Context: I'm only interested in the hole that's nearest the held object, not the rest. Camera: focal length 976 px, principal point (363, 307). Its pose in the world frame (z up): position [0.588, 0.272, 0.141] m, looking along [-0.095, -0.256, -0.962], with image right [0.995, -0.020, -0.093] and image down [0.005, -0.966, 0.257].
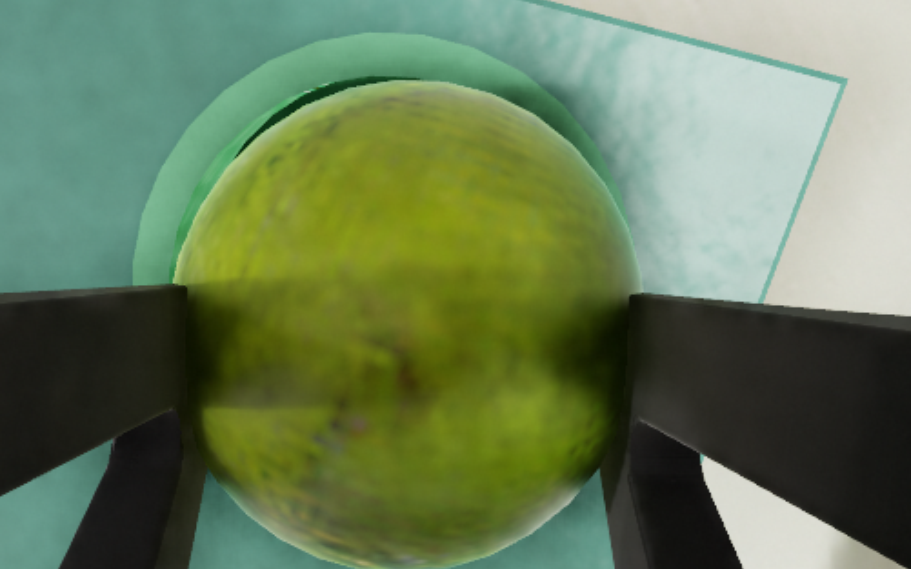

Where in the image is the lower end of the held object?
(403, 325)

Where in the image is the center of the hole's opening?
(378, 303)

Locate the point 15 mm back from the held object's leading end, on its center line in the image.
(395, 366)

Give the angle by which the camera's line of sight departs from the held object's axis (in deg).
13

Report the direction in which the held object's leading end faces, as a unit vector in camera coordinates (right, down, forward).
[0.09, -0.20, 0.98]

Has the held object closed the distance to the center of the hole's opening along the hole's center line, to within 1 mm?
No

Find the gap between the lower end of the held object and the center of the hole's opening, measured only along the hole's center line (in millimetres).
9

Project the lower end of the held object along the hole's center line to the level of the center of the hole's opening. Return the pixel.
(408, 302)

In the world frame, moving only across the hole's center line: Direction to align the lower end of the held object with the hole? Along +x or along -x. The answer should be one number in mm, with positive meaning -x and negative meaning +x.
3

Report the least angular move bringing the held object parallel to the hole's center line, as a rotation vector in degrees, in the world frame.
[3, 0, 0]

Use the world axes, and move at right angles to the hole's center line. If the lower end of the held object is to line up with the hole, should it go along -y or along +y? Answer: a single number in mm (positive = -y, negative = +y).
0

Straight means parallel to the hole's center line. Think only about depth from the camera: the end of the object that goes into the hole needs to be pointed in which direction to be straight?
Toward the camera

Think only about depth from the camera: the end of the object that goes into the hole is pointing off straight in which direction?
Away from the camera

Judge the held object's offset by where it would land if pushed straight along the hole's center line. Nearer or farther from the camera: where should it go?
farther

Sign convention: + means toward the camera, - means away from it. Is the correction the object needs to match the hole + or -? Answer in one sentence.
The correction is -.

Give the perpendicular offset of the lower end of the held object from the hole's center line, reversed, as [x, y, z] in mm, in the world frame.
[-3.2, -0.1, 0.0]

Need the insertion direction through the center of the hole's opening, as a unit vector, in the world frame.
[0.00, 0.00, -1.00]
